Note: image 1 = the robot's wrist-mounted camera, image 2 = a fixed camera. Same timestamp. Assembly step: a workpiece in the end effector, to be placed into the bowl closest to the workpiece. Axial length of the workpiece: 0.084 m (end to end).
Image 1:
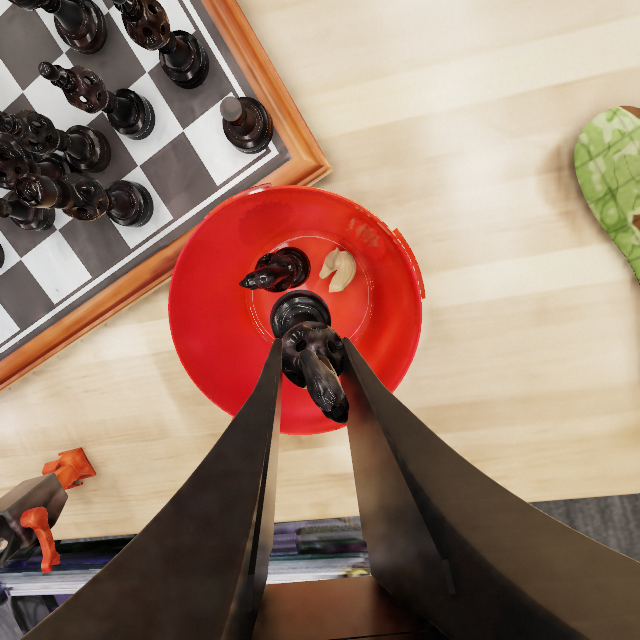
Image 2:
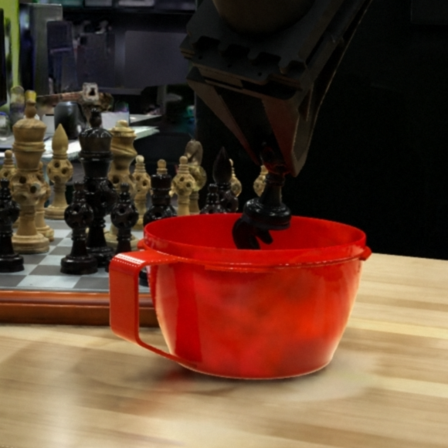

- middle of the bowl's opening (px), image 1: [290, 320]
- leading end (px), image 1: [300, 319]
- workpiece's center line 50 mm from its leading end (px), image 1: [312, 358]
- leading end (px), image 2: [265, 221]
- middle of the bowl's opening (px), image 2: [255, 230]
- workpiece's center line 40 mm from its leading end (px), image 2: [278, 160]
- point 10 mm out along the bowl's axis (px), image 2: [255, 214]
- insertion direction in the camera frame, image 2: [-0.03, 0.99, 0.16]
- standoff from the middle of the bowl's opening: 0.62 cm
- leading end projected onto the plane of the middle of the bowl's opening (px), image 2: [265, 231]
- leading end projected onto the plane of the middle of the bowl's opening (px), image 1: [302, 316]

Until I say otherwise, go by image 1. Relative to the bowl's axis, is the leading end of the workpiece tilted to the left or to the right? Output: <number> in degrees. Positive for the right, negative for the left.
-13.6

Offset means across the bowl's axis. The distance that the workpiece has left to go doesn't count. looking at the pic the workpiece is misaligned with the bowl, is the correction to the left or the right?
to the left

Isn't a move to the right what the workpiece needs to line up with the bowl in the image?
No

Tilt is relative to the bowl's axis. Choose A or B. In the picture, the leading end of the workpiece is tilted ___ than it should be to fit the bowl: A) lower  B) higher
B

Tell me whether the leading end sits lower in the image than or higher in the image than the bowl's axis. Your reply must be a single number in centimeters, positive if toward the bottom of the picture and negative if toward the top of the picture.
-0.25
